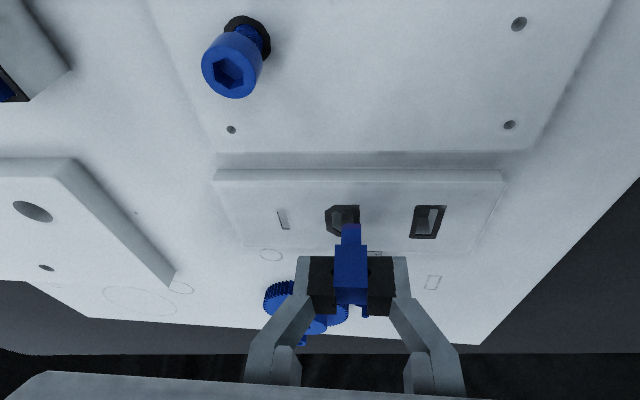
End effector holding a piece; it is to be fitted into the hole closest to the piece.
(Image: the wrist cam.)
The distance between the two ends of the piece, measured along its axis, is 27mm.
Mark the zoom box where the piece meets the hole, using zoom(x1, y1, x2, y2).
zoom(270, 150, 430, 310)
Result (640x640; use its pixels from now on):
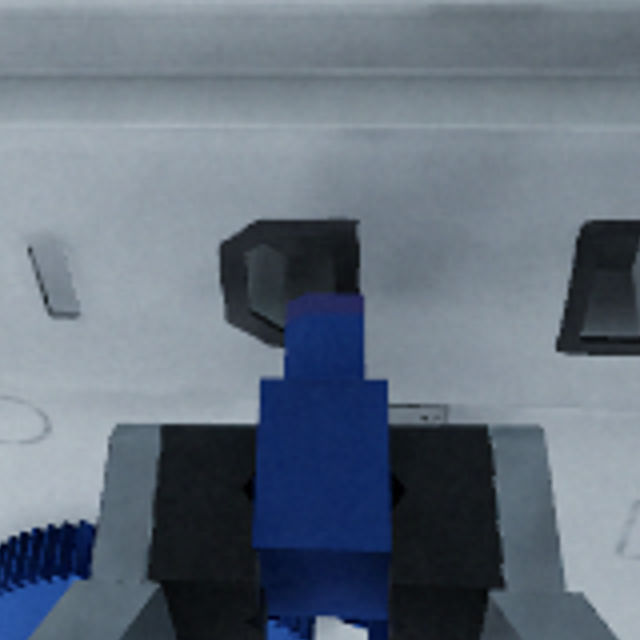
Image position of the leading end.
[326, 333]
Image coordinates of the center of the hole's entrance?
[290, 286]
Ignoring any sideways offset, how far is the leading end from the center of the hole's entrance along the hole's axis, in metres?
0.0094 m
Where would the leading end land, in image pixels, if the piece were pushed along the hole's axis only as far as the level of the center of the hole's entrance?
[328, 263]
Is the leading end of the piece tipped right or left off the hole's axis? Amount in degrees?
Left, 1°
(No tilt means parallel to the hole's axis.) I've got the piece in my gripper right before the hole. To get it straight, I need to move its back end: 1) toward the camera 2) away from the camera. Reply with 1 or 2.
1
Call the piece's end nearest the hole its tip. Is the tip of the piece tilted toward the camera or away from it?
toward
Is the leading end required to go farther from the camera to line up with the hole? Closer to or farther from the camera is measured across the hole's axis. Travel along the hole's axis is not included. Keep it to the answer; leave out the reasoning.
Yes
